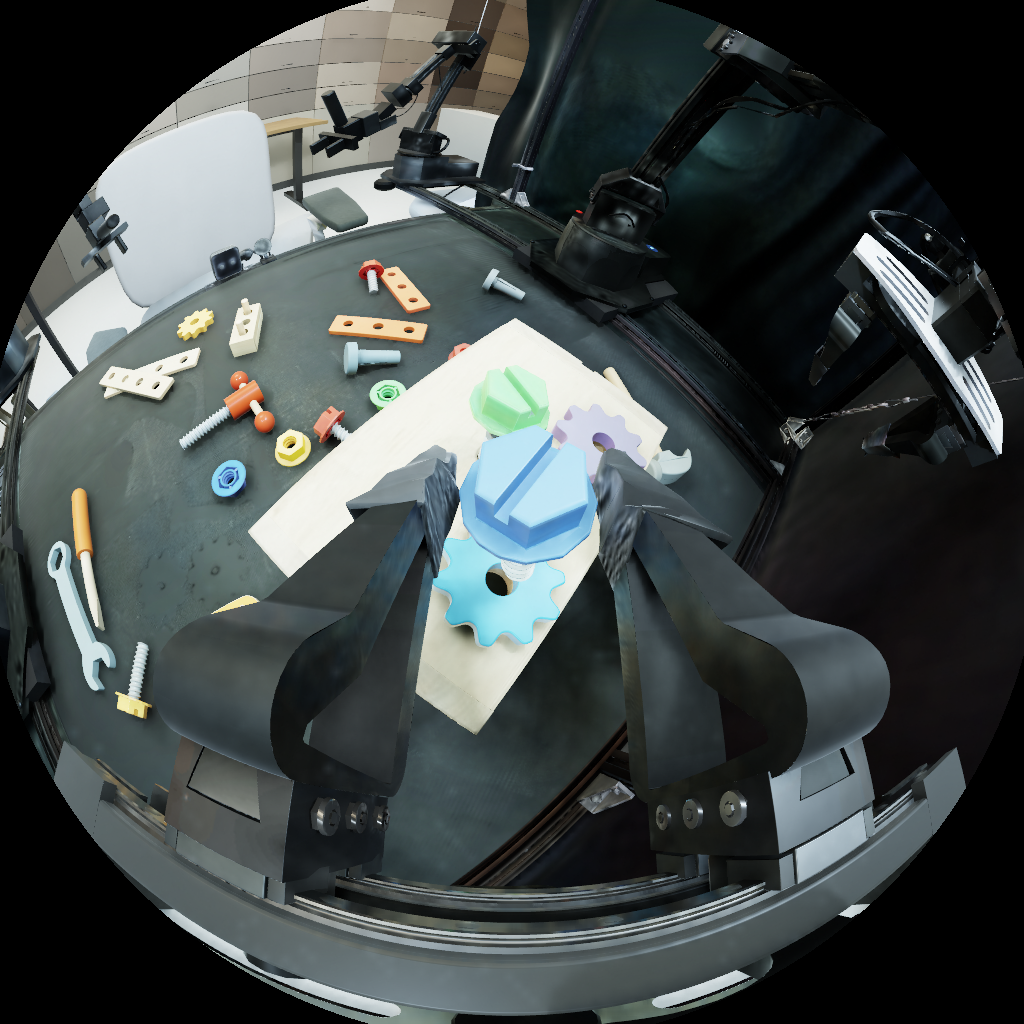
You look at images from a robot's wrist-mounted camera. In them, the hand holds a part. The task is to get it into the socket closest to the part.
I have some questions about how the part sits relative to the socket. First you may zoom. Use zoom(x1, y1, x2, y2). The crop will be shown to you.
zoom(430, 450, 600, 620)
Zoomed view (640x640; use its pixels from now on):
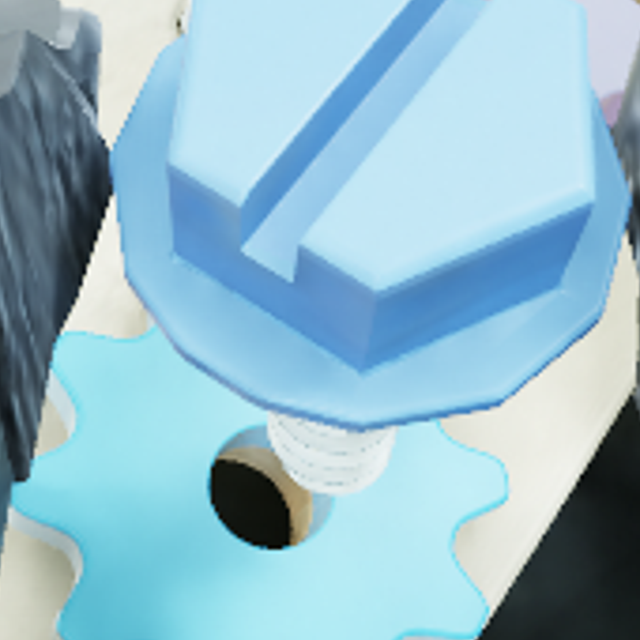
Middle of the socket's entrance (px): [271, 486]
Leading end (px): [334, 443]
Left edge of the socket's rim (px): [209, 482]
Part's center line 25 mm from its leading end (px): [353, 332]
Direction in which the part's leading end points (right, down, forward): [-0.05, 0.49, 0.87]
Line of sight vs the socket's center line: 19°
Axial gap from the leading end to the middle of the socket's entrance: 14 mm
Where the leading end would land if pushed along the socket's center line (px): [297, 478]
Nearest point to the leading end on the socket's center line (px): [306, 452]
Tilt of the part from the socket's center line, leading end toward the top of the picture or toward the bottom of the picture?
Down
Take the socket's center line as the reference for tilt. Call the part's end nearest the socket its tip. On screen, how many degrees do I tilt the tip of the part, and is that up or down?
5°, up
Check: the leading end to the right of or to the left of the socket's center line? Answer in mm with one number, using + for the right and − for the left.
+3
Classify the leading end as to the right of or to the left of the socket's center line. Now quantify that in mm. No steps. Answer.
Right, 3 mm
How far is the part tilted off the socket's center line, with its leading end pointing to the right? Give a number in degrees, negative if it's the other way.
+12
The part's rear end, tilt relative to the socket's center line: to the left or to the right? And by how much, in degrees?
Left, 12°
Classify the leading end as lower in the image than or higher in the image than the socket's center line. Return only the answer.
Higher
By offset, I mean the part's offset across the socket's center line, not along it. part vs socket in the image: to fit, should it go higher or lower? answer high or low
low
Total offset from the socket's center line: 3 mm
